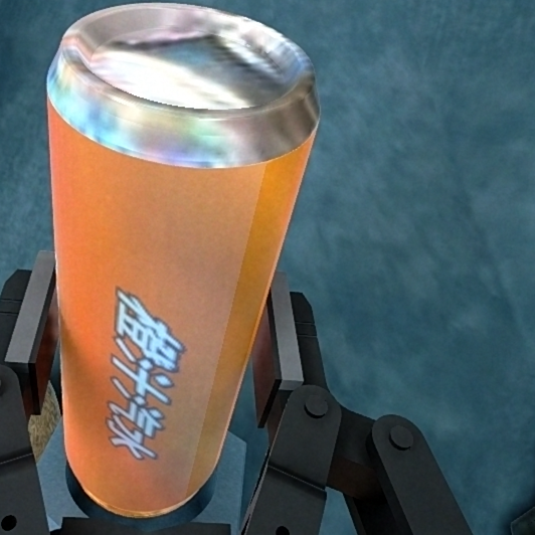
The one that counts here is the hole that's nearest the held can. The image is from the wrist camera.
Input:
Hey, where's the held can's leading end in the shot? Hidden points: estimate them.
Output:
x=143, y=444
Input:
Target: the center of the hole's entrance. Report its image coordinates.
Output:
x=143, y=465
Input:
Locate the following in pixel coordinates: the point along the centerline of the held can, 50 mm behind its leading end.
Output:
x=153, y=361
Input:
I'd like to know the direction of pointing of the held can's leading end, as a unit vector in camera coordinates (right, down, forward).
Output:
[-0.14, 0.76, 0.64]
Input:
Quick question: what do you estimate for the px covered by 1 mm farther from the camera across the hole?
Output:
2.2
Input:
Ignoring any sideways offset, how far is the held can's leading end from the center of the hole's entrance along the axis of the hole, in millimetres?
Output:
10.3 mm
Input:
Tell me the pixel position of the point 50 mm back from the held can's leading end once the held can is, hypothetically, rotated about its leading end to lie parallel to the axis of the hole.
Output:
x=156, y=328
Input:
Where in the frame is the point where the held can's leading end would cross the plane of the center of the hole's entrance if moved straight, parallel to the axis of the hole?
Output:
x=140, y=466
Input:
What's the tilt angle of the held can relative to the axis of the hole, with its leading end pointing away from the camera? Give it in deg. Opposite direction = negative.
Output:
16
